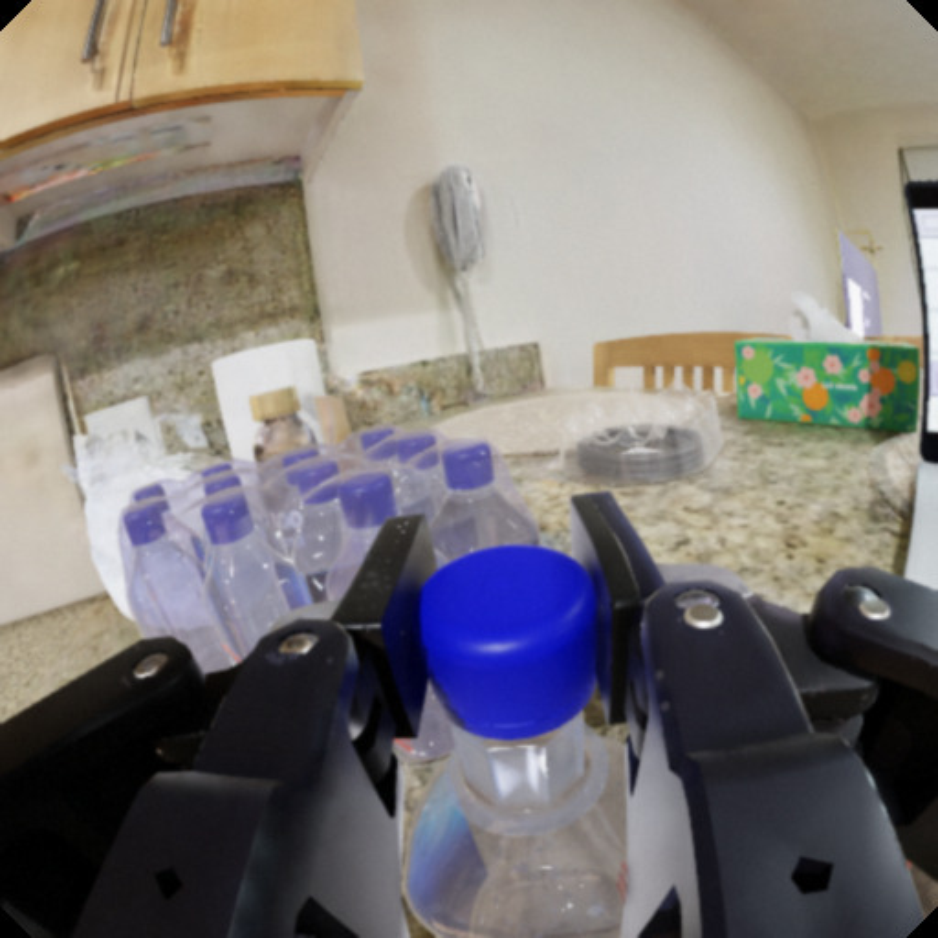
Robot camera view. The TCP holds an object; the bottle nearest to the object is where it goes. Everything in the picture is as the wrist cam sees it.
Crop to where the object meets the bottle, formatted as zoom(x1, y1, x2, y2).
zoom(390, 520, 660, 790)
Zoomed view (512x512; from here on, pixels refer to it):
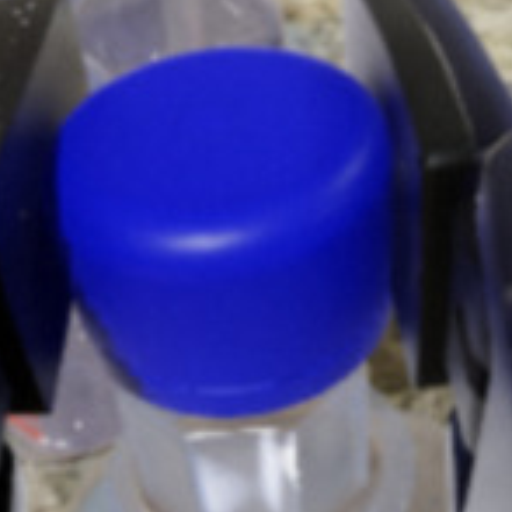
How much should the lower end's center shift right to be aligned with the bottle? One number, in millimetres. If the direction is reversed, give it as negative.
-1
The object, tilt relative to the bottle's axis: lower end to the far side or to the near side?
Far side
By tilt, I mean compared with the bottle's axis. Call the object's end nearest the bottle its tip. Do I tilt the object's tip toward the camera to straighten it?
Yes.
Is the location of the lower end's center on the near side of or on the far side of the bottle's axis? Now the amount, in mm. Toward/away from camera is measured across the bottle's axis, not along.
Far side, 5 mm
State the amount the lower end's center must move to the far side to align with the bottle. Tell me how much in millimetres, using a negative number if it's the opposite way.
-5
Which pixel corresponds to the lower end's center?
[238, 295]
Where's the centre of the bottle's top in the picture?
[240, 352]
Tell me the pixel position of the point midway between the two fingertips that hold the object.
[214, 67]
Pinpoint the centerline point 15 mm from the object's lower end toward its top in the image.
[218, 174]
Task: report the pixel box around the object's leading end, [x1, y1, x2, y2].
[84, 196, 396, 420]
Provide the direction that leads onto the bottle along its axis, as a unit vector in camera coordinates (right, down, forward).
[0.15, 0.95, 0.28]
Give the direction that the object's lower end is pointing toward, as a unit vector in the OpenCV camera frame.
[0.17, 0.93, 0.33]
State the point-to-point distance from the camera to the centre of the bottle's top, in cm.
8.0 cm
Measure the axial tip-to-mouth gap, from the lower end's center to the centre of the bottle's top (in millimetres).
3 mm
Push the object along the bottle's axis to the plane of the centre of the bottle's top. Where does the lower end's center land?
[241, 315]
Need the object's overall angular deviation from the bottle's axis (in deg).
3.3 deg
